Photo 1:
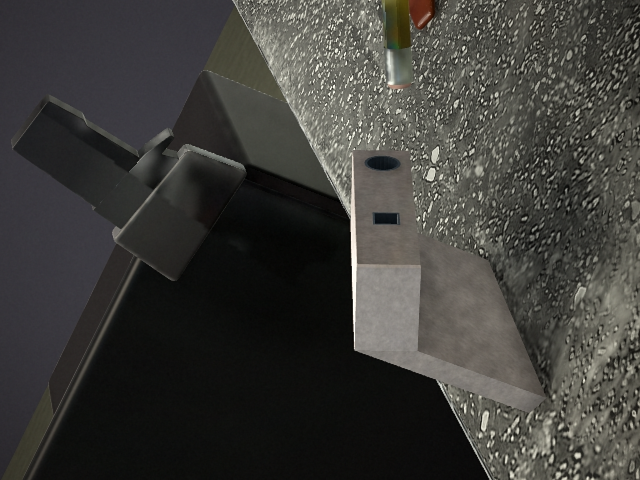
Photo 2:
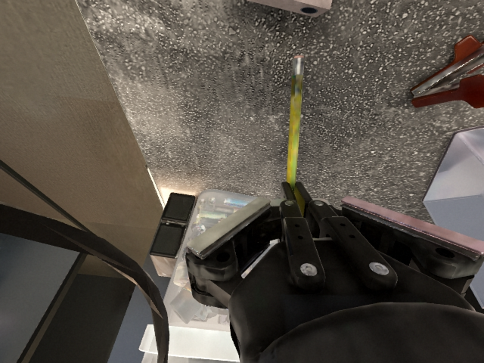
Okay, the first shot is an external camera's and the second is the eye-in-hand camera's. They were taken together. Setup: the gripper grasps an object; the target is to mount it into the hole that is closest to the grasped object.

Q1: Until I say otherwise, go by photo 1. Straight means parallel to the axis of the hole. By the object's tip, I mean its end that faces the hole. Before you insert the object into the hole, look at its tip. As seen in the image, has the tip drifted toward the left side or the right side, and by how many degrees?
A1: The right side, 5 degrees
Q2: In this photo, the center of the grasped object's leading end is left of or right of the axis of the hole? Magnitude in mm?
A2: Right, 4.2 mm
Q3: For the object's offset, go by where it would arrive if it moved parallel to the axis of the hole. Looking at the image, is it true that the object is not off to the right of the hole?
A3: No
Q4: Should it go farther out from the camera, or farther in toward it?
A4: Farther in toward the camera, 1.5 mm.
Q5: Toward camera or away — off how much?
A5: 1.5 mm away from the camera.
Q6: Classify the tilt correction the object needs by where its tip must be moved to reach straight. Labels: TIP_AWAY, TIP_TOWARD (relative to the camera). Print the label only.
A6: TIP_AWAY
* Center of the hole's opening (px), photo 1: (382, 163)
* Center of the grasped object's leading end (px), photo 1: (399, 87)
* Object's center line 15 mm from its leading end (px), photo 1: (397, 33)
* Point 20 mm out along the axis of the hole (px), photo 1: (384, 97)
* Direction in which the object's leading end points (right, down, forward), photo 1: [0.06, 0.95, 0.31]
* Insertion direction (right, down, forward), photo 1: [-0.01, 0.89, 0.46]
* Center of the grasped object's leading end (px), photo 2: (298, 55)
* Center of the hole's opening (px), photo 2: (309, 10)
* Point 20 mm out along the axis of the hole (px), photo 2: (300, 49)
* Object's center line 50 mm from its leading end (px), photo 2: (293, 132)
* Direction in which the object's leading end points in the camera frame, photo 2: [-0.04, -0.92, -0.38]
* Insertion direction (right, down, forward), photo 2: [0.14, -0.90, -0.42]
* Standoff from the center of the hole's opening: 22.7 mm
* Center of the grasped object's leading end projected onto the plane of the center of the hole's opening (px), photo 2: (307, 13)
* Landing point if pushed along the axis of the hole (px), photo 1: (397, 161)
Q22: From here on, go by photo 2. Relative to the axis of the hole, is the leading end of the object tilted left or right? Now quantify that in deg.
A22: Left, 10°
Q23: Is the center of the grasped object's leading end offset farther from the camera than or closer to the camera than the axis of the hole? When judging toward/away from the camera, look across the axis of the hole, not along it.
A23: Farther
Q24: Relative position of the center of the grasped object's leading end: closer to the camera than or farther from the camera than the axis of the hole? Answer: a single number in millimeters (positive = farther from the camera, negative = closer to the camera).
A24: 4.4
